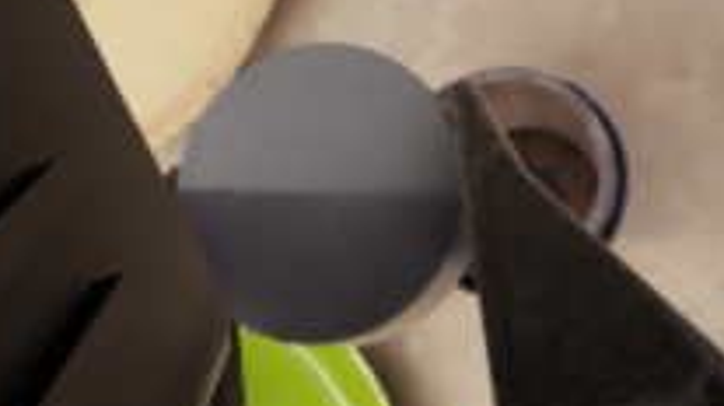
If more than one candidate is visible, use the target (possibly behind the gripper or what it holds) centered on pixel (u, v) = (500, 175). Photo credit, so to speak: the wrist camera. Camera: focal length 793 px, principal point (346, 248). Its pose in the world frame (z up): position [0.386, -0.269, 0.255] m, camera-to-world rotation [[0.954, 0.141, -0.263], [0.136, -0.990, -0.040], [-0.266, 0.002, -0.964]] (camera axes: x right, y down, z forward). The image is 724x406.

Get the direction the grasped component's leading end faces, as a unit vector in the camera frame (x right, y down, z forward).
[0.30, 0.11, 0.95]

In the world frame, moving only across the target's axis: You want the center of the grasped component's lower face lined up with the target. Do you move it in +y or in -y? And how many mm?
+y, 10.1 mm

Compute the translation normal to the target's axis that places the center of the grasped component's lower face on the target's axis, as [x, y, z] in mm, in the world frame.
[25.1, 10.1, 0.0]

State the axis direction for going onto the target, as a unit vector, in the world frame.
[0.00, 0.00, -1.00]

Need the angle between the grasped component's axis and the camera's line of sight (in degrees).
19.8°

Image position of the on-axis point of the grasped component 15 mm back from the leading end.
(316, 193)

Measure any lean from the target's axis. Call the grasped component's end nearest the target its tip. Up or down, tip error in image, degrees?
Down 6.3°

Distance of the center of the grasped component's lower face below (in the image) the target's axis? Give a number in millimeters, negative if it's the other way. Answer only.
6.5

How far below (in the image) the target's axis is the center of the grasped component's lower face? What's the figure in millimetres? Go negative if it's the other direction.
6.5

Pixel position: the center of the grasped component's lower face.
(344, 207)

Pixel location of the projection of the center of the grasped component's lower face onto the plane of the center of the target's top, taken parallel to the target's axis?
(364, 211)

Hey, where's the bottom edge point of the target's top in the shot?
(500, 284)

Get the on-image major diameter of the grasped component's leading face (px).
274 px

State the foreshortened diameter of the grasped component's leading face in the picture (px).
257 px

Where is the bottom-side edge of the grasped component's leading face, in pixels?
(340, 345)
